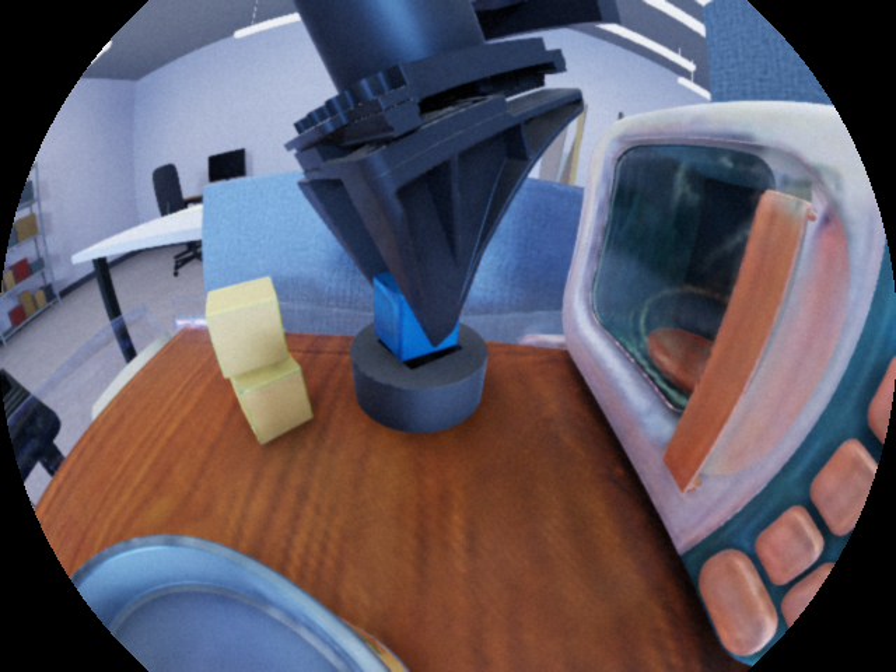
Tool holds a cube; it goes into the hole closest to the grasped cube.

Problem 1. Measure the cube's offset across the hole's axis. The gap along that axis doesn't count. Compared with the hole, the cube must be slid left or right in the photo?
Right
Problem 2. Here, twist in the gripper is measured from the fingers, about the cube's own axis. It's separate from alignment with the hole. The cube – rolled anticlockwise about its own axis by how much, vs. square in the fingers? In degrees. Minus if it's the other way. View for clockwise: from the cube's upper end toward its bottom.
-5.3
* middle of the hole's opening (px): (419, 344)
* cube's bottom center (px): (414, 338)
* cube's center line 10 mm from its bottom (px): (414, 319)
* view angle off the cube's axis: 59.0 deg
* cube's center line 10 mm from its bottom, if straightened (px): (414, 319)
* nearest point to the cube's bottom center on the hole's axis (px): (419, 339)
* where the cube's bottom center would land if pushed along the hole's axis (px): (414, 343)
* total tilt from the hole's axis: 0.3 deg
